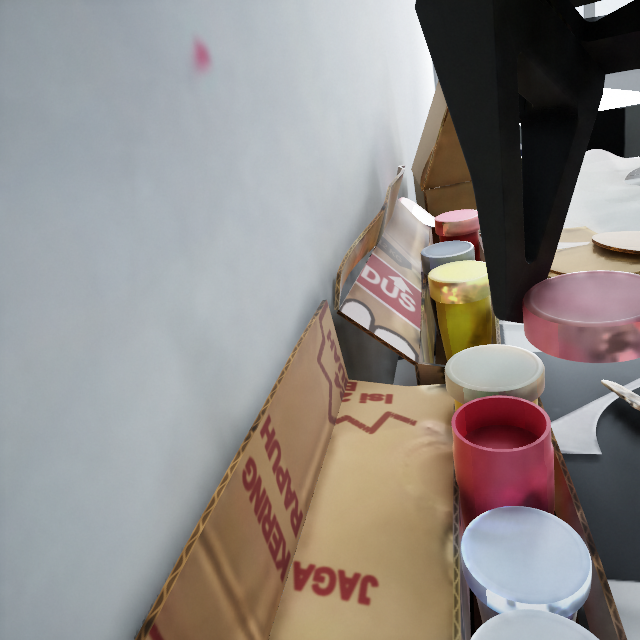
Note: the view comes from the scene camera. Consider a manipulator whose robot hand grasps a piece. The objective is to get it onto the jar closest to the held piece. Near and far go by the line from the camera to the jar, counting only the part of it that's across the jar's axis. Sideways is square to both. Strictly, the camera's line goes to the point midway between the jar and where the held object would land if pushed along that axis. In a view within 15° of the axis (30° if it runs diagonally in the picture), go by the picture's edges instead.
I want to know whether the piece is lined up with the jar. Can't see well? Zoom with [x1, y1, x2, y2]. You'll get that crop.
[340, 200, 640, 500]
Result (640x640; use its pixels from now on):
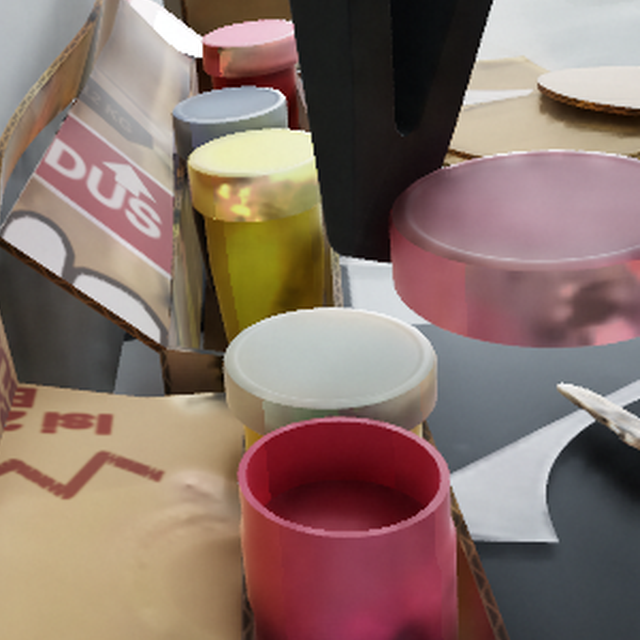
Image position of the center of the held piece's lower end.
(540, 276)
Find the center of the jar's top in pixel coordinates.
(340, 472)
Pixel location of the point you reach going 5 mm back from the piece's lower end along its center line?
(540, 235)
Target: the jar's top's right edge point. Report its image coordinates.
(450, 477)
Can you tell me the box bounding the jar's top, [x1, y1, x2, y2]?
[238, 417, 449, 536]
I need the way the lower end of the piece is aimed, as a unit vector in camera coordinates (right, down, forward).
[0.22, 0.88, 0.41]
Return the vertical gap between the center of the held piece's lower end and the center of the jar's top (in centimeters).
2.51 cm
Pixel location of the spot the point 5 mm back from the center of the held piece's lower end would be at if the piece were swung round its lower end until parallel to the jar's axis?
(540, 235)
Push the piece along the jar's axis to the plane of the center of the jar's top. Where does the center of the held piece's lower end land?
(538, 464)
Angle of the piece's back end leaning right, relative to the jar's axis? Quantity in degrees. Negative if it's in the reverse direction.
-1
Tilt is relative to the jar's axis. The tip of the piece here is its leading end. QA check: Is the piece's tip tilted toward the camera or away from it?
The tip is tilted 2° away from the camera.
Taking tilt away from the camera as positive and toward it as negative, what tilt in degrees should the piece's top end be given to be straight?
+2°
